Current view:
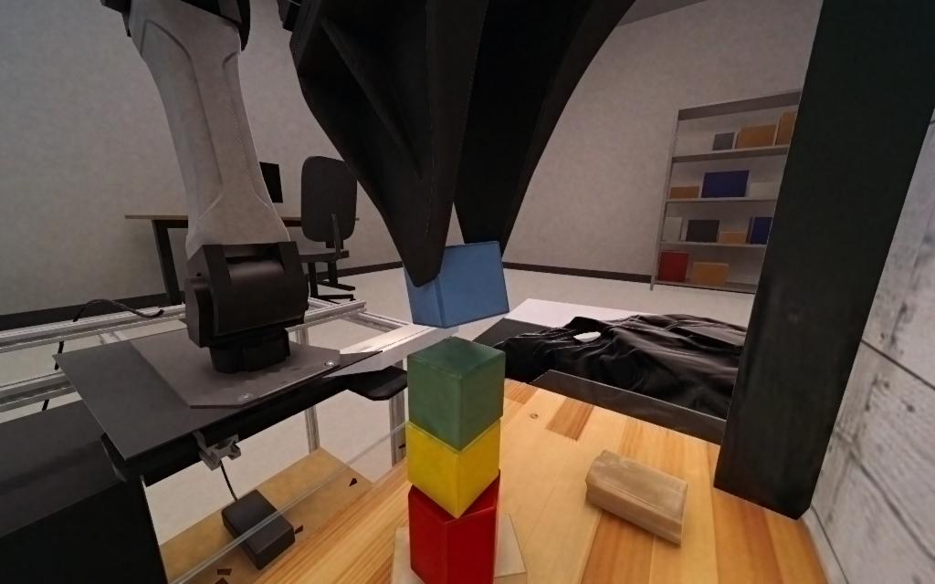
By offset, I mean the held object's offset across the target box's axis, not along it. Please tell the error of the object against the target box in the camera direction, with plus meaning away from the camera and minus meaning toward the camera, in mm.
+1 mm
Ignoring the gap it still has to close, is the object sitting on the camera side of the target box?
No
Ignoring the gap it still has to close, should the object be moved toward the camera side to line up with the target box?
Yes
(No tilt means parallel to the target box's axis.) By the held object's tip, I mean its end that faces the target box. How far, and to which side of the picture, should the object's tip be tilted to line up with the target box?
10° to the left
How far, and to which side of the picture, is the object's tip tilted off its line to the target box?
10° to the right
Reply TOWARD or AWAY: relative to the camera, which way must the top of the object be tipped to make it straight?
TOWARD
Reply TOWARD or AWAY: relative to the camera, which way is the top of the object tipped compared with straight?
AWAY
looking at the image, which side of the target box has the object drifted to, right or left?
right
